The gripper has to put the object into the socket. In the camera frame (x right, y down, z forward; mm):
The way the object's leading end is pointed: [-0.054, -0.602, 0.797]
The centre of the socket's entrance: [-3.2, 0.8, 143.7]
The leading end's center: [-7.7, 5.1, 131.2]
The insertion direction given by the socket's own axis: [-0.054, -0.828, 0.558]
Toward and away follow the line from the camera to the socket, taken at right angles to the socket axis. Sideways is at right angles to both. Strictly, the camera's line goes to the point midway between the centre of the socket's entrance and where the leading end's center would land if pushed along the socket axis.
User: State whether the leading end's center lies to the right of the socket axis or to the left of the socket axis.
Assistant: Left

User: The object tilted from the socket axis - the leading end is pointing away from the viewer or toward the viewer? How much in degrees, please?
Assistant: Away, 19 degrees

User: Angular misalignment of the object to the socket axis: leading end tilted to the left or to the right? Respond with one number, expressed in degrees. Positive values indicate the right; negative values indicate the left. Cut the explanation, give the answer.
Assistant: 0

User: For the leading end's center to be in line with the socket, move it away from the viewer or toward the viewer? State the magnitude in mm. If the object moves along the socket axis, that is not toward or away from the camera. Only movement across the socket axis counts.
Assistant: Away, 7.9 mm
